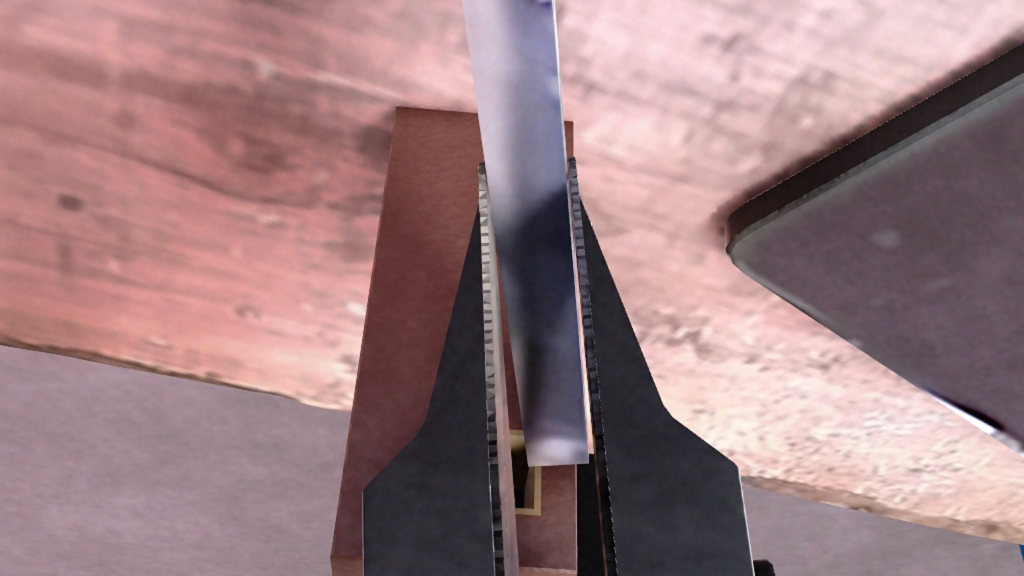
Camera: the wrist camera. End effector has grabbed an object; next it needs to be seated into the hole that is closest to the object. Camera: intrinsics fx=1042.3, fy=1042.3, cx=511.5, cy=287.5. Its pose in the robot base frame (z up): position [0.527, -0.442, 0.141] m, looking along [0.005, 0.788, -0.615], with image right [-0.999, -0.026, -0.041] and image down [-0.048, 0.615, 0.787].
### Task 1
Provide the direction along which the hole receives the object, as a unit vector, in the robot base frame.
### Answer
[0.06, 1.00, 0.00]
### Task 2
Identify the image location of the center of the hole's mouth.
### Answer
(494, 469)
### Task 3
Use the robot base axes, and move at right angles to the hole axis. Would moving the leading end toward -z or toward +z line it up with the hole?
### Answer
+z
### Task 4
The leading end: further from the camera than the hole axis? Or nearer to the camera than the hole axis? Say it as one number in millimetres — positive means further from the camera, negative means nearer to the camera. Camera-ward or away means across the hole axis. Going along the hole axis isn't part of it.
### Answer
1.9
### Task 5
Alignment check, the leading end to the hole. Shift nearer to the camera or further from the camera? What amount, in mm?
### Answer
Nearer, 1.9 mm
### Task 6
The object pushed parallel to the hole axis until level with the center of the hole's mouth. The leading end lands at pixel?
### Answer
(551, 468)
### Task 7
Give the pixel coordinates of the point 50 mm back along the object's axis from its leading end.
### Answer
(523, 127)
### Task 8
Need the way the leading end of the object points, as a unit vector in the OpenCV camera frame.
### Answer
[0.10, 0.74, 0.67]
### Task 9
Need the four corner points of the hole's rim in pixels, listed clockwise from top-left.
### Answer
(456, 431), (535, 436), (534, 509), (451, 503)
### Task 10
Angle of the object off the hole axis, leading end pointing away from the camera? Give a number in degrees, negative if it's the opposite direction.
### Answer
-8
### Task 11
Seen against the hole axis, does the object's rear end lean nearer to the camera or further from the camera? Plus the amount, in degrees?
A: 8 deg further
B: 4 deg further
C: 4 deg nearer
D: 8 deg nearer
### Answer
A
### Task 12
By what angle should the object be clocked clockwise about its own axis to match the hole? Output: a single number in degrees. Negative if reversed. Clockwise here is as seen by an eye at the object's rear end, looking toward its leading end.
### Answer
1
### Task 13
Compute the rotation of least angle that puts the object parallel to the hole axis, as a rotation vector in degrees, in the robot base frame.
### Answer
[-10, 1, -11]
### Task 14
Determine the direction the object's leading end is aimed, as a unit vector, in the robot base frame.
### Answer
[-0.13, 0.98, 0.17]
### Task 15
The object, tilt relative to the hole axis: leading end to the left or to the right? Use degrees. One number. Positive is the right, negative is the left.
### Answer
12
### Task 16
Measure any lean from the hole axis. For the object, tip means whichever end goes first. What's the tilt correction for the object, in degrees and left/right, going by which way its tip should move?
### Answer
12° left
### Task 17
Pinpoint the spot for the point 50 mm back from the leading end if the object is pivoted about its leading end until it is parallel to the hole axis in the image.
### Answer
(621, 184)
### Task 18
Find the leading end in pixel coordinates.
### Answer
(558, 441)
